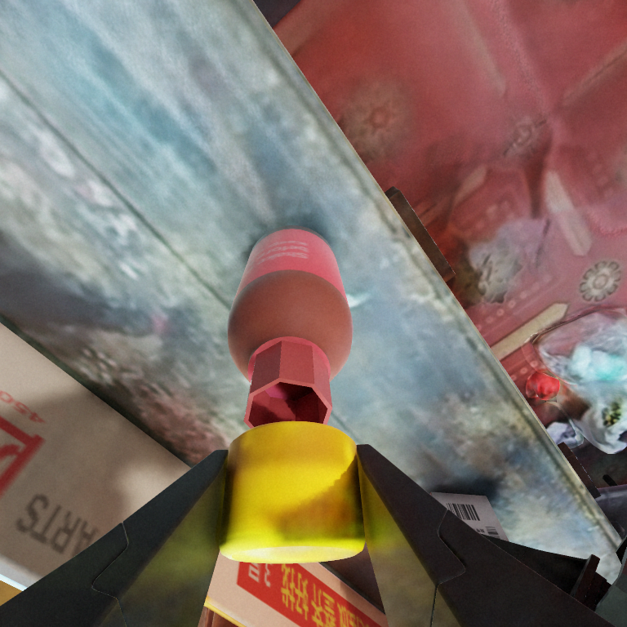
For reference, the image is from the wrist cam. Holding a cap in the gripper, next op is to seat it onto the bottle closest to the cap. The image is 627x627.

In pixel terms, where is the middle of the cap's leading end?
(293, 443)
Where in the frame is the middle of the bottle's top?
(287, 414)
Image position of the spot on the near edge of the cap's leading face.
(294, 418)
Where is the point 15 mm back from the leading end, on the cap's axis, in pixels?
(292, 502)
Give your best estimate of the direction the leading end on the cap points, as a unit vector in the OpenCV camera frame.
[-0.03, -0.79, 0.61]
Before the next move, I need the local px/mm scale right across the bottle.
3.1
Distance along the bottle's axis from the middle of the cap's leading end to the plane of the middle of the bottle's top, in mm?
18.4 mm
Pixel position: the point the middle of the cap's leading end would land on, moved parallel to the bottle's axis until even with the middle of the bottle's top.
(293, 400)
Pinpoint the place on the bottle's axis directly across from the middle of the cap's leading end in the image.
(286, 458)
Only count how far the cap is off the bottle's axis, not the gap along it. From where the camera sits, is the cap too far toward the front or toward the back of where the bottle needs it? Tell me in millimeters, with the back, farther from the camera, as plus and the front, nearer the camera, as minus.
-5.7 mm
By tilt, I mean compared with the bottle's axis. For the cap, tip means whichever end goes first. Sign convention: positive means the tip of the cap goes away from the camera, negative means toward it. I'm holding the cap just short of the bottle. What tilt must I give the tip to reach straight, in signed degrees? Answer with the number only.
26
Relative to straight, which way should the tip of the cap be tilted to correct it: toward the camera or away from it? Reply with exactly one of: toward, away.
away
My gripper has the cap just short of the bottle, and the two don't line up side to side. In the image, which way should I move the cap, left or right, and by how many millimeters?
Left, 1.7 mm
